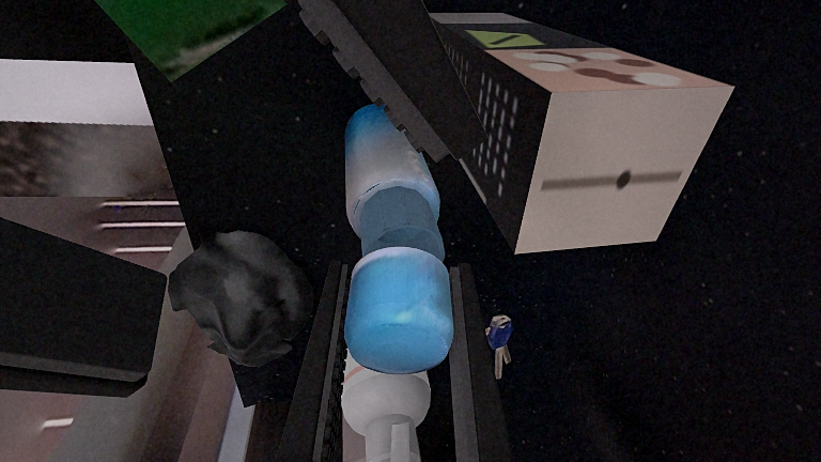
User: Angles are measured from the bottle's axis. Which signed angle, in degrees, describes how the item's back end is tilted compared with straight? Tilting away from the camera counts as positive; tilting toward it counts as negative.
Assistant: +5°
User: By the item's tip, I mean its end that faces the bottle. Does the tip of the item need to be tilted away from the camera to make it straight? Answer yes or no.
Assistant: yes
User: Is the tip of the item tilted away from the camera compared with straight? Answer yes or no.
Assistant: no
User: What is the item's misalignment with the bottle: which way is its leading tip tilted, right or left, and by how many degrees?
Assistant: Right, 9 degrees
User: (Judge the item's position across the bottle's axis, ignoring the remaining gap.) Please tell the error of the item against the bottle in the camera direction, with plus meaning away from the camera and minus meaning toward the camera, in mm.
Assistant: +7 mm
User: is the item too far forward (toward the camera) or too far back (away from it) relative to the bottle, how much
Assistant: too far back, 7 mm
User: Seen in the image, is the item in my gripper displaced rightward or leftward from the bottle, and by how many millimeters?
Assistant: Leftward, 3 mm
